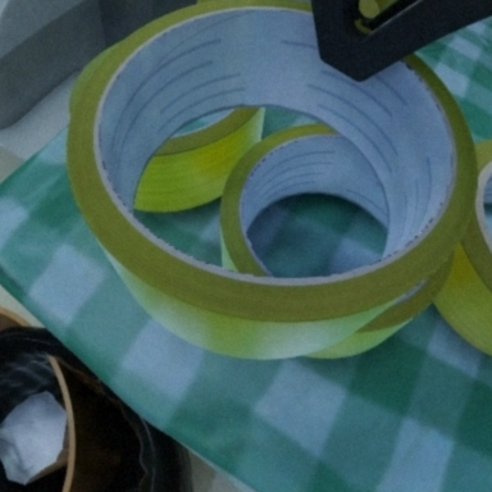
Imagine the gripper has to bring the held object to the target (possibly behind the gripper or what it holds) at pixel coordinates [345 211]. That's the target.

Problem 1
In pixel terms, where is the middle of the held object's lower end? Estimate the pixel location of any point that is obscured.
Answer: [264, 202]
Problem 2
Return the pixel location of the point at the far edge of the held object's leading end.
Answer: [306, 101]
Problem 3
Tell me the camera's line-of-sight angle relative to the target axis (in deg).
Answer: 36°
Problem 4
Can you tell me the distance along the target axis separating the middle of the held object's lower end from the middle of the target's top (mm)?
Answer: 21 mm
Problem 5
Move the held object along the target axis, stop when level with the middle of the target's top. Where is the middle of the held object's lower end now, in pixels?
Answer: [259, 237]
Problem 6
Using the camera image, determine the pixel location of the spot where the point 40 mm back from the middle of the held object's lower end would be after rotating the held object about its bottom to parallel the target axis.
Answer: [280, 99]
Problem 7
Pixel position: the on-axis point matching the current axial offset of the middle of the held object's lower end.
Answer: [362, 176]
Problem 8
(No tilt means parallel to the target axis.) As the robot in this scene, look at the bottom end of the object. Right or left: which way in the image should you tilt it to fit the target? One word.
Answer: right
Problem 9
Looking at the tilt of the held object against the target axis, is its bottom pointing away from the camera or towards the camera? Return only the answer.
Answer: Away
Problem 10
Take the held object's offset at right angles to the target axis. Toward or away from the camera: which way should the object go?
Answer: Away from the camera
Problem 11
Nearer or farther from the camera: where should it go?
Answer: farther
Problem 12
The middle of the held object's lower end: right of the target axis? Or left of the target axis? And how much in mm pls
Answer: Left, 26 mm
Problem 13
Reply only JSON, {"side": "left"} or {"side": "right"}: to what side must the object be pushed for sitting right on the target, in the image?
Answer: {"side": "right"}
